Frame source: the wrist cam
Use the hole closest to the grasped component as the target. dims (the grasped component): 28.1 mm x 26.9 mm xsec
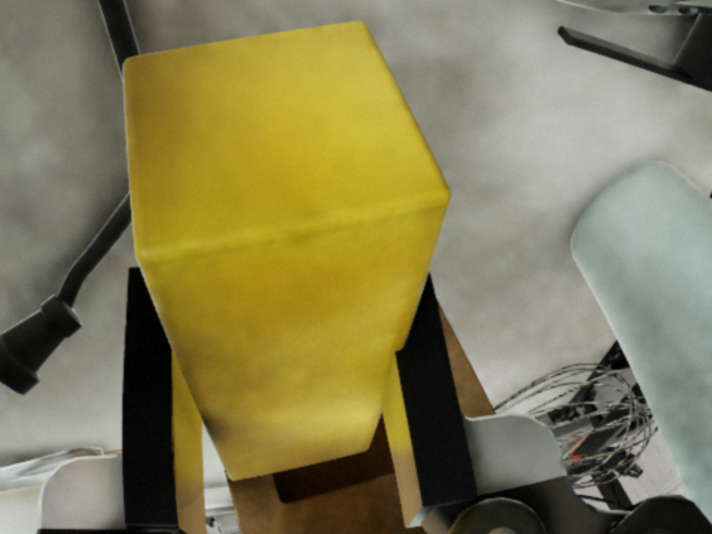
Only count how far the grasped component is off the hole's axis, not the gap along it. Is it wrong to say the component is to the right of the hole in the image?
Yes
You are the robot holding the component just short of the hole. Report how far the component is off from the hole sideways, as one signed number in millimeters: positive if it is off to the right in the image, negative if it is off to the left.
-10.0 mm
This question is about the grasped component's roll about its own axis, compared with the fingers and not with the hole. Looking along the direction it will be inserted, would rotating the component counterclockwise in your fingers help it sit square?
No
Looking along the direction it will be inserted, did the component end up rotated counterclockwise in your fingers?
Yes
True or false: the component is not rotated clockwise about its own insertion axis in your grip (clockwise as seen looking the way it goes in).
True
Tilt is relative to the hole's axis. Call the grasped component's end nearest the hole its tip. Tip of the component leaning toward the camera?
No
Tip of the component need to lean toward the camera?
Yes
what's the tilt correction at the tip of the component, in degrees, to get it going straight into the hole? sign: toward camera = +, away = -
+7°
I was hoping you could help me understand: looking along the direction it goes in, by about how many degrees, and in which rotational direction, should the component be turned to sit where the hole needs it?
2° counterclockwise
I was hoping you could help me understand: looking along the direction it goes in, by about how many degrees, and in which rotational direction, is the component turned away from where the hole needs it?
2° clockwise
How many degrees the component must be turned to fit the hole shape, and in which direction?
2° counterclockwise
